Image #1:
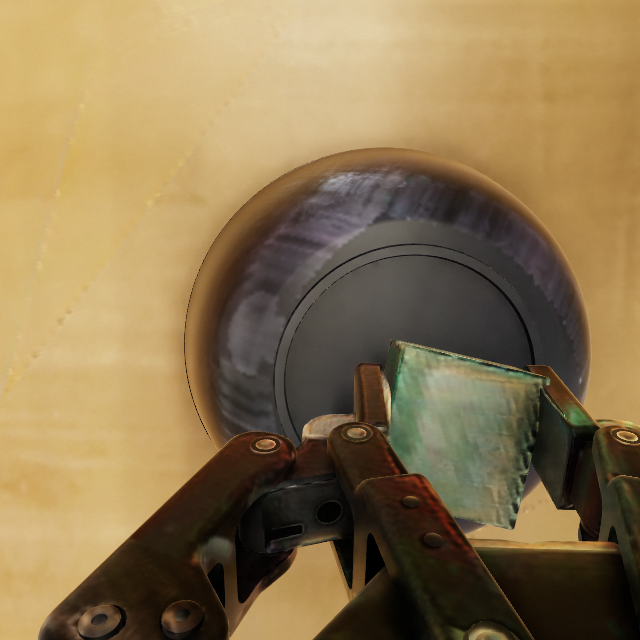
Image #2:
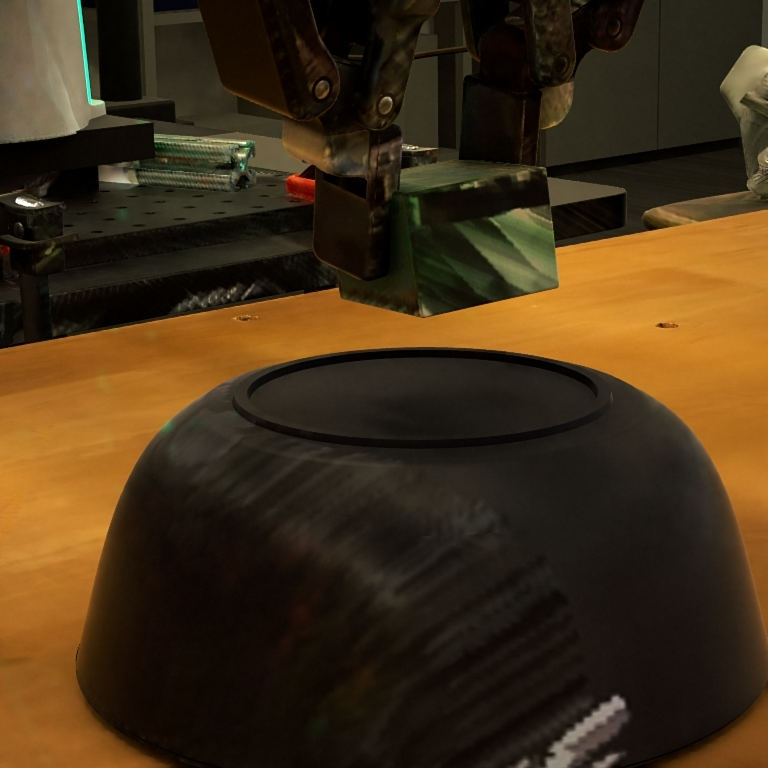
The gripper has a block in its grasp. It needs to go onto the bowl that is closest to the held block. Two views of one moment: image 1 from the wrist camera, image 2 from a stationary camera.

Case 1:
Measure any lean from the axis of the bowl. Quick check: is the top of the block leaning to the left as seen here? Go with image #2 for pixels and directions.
Yes.

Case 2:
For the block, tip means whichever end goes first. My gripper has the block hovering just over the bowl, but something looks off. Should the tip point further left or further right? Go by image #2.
Further left.

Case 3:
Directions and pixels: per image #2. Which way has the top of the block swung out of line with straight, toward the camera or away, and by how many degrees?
Away from the camera, 2°

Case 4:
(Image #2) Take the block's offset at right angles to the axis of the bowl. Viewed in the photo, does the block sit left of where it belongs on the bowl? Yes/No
No

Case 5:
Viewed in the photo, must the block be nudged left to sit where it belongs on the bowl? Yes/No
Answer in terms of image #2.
Yes

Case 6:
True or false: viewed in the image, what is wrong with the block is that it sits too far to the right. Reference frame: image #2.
True
